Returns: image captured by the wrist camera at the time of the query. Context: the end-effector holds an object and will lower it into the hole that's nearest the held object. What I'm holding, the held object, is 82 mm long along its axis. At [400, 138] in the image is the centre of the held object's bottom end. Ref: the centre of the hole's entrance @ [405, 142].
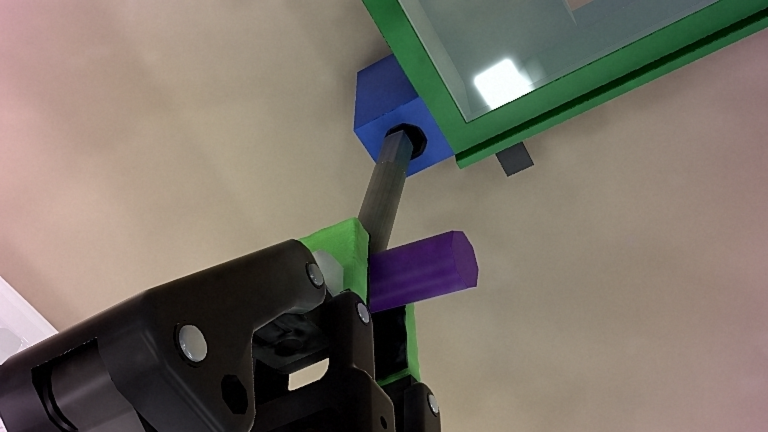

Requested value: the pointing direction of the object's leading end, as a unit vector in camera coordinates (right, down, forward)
[0.19, -0.65, 0.74]

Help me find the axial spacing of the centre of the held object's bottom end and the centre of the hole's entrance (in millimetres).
3.9 mm

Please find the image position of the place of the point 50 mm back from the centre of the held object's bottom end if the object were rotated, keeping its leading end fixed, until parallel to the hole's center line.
[404, 223]

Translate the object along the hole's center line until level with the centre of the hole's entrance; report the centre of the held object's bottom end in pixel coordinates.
[399, 133]

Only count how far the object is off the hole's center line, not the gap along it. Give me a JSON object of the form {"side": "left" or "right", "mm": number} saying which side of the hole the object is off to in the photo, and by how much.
{"side": "left", "mm": 1.8}

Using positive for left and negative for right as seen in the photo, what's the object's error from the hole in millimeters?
+1.8 mm

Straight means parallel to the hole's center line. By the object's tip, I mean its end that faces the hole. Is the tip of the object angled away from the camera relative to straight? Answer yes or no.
no

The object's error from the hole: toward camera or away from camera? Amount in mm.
Toward camera, 4.0 mm.

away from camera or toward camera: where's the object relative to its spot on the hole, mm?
toward camera, 4.0 mm

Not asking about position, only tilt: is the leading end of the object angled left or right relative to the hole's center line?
right

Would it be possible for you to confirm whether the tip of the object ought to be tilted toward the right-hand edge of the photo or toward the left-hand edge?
It ought to be tilted toward the left-hand edge.
